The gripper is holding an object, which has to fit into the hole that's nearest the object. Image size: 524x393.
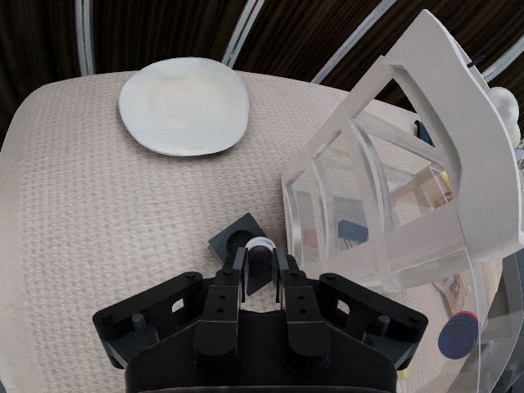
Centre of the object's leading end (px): [260, 250]
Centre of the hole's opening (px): [242, 246]
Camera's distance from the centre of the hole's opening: 17.9 cm
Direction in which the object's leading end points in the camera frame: [-0.01, -0.23, 0.97]
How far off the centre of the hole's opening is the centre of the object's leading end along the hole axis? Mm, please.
Can't tell exactly when looking along the axis: roughly 5 to 24 mm. A look from the side would settle it.
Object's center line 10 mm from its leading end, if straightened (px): [260, 252]
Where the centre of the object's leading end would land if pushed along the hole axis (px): [260, 249]
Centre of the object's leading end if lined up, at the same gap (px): [241, 247]
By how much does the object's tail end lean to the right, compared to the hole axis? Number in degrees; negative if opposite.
0
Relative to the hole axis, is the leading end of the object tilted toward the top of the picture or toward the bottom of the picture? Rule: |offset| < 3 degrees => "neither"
Up
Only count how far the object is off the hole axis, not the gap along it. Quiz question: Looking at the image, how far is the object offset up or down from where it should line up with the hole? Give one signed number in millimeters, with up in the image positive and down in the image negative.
-2.0 mm
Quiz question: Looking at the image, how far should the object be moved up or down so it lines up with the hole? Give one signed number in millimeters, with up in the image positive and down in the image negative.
+2.0 mm
